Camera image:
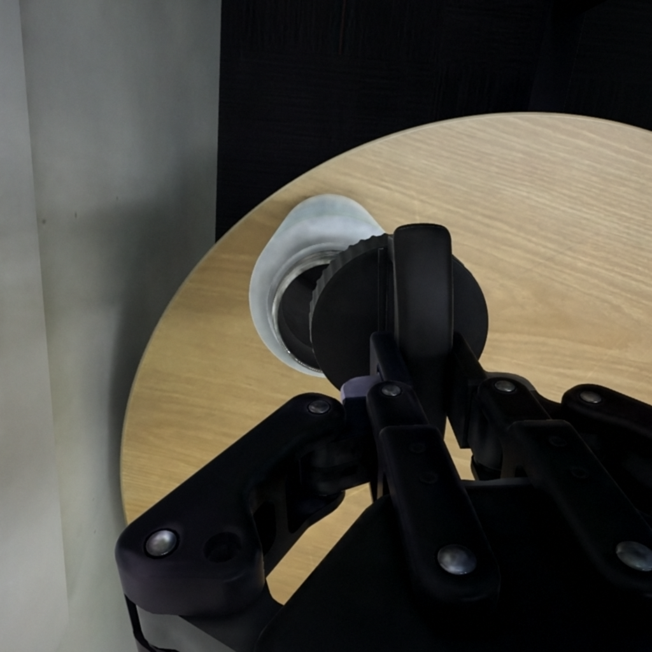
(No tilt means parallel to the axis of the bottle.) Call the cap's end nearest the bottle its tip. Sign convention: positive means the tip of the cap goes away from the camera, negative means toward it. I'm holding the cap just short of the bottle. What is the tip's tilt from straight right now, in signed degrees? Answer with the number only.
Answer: -4
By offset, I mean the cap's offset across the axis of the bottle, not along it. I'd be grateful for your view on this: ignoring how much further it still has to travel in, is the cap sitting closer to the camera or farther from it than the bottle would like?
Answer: closer
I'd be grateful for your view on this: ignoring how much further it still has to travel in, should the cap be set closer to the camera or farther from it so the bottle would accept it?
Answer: farther
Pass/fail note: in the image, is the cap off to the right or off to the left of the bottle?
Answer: Off to the right
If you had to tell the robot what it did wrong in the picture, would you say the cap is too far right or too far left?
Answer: I'd say it's too far right.
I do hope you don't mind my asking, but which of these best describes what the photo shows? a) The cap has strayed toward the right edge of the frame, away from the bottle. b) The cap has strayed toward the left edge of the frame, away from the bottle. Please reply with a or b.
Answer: a
